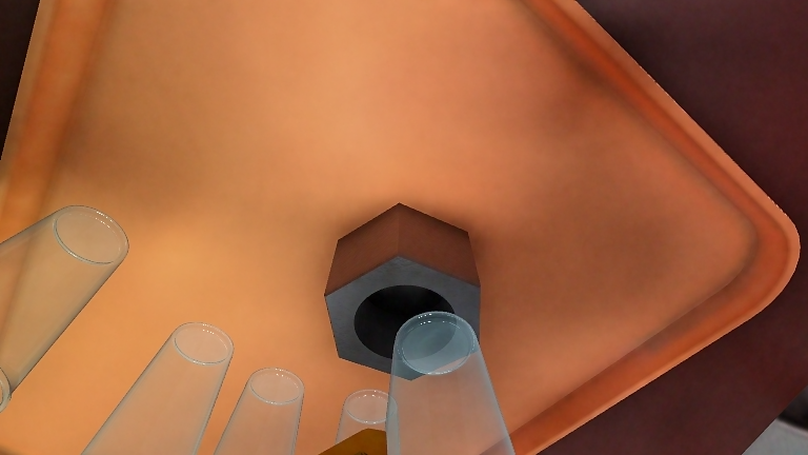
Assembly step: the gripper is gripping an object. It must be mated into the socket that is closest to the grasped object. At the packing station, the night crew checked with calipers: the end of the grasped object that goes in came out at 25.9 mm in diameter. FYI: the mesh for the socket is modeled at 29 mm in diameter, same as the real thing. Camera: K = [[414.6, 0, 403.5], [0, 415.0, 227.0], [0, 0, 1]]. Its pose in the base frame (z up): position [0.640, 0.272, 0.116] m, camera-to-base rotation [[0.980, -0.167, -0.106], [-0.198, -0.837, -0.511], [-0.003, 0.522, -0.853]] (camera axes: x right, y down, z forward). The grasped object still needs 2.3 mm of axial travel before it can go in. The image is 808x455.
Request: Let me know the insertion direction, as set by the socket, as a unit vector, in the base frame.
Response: [0.00, 0.00, -1.00]
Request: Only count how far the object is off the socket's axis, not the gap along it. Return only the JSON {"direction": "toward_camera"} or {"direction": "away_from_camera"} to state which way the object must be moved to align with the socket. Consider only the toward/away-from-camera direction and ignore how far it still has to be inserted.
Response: {"direction": "toward_camera"}
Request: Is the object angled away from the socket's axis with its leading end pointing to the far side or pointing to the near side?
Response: far side
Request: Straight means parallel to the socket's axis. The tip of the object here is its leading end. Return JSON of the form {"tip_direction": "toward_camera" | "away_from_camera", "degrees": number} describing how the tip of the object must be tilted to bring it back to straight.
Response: {"tip_direction": "toward_camera", "degrees": 5.2}
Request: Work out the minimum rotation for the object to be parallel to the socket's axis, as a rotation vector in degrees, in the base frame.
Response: [5, -2, 0]
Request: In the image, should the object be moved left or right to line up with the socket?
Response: Left
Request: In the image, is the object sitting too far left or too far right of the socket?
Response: Right
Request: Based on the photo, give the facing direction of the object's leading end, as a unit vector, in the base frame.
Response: [-0.03, -0.09, -1.00]
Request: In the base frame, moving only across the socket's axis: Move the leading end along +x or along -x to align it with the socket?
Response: -x
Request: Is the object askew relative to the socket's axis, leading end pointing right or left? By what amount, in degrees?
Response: left, 0.8°
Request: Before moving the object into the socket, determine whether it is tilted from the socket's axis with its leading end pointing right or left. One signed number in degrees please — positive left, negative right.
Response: 0.8
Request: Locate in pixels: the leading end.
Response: [435, 344]
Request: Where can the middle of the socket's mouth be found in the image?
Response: [405, 325]
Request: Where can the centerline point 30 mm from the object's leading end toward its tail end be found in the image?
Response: [445, 438]
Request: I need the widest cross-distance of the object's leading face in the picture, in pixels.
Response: 83 px
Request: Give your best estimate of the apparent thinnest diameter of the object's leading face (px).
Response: 64 px
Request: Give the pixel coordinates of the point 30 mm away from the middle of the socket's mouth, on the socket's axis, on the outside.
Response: [405, 422]
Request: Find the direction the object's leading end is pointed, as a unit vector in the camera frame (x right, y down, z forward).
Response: [-0.01, -0.44, 0.90]
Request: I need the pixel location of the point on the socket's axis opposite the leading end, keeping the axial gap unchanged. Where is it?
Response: [405, 330]
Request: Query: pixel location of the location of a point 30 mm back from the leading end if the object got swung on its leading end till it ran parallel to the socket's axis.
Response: [443, 446]
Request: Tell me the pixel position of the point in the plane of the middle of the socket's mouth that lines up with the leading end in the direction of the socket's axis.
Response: [434, 338]
